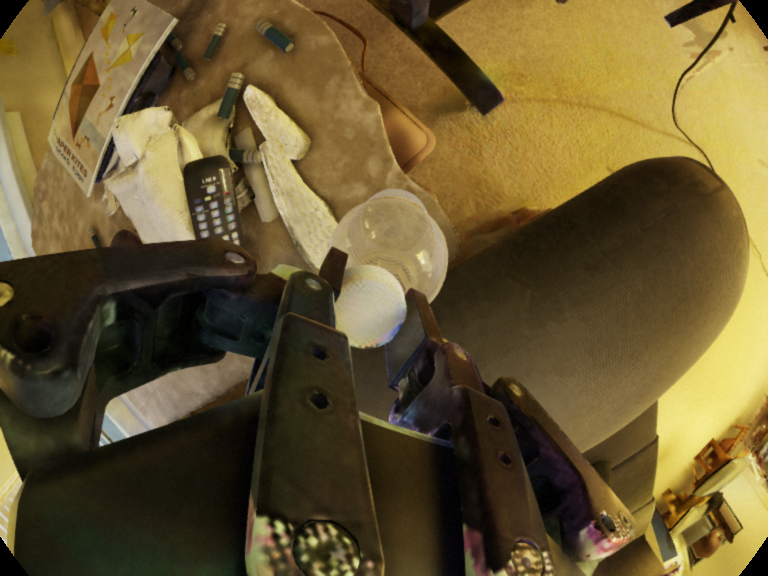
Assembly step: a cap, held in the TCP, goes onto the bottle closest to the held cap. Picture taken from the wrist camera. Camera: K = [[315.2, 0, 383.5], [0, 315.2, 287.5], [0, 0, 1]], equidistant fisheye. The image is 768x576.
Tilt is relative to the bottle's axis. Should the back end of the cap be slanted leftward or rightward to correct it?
It should be slanted leftward.
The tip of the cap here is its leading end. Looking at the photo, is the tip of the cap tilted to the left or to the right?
To the left.
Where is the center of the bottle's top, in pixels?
[380, 293]
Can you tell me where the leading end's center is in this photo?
[365, 301]
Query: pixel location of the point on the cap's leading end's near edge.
[373, 265]
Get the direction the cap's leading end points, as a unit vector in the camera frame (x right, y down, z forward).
[-0.05, -0.38, 0.92]
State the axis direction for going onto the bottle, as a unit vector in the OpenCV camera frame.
[0.06, -0.36, 0.93]
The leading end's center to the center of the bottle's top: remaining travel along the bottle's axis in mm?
9.7 mm
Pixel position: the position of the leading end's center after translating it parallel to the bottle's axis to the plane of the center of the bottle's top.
[368, 292]
